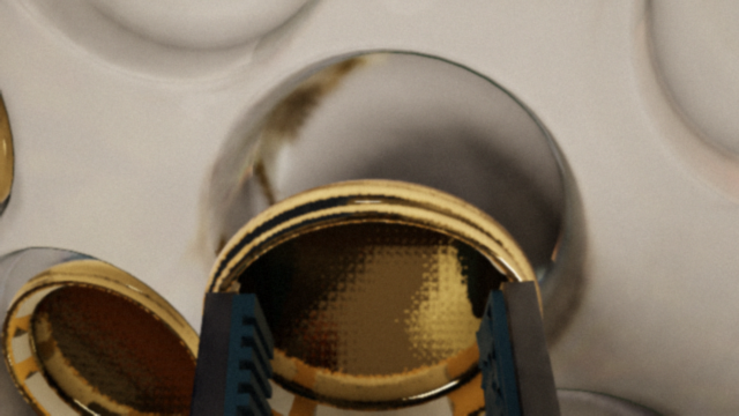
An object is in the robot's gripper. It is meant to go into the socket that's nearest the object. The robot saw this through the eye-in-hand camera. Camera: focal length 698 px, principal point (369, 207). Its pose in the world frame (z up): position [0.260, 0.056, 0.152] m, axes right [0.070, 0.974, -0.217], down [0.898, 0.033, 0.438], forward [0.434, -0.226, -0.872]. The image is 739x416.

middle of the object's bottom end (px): (372, 307)
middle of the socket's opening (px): (388, 243)
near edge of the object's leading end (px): (426, 181)
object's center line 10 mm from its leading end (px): (372, 343)
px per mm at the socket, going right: 4.6
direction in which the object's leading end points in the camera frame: [-0.01, -0.59, 0.81]
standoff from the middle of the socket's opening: 12 mm
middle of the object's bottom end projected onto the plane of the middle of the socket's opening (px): (383, 275)
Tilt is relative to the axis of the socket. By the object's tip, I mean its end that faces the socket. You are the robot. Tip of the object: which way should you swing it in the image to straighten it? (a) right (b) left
a
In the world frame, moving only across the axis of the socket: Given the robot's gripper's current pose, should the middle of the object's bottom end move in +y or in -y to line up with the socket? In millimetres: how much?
2 mm +y
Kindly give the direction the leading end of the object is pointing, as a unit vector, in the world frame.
[-0.18, -0.21, -0.96]
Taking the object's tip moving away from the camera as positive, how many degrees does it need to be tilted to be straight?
5.4°
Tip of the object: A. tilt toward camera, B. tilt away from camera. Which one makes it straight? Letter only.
B
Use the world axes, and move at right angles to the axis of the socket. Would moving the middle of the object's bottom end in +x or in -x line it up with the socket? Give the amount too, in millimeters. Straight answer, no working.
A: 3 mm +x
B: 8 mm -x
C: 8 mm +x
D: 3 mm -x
B
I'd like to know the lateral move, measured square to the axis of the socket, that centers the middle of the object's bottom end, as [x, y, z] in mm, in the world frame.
[-8.3, 1.5, 0.0]
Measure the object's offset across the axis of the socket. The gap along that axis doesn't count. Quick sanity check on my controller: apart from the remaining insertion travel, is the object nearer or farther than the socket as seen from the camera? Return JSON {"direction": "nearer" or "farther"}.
{"direction": "farther"}
